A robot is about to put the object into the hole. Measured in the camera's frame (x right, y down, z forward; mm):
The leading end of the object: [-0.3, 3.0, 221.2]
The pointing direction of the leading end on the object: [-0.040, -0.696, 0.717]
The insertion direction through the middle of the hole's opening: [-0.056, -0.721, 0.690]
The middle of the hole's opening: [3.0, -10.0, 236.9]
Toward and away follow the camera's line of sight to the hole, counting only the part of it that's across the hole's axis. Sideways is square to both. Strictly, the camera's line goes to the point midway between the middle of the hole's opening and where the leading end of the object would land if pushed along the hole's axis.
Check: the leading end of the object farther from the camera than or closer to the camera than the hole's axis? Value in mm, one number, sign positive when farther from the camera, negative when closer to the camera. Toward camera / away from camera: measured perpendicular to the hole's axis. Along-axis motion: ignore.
-2.6
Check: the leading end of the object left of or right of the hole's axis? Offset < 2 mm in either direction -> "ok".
Left
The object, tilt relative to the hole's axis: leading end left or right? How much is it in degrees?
Right, 1°
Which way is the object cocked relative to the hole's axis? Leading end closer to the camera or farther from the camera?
Farther
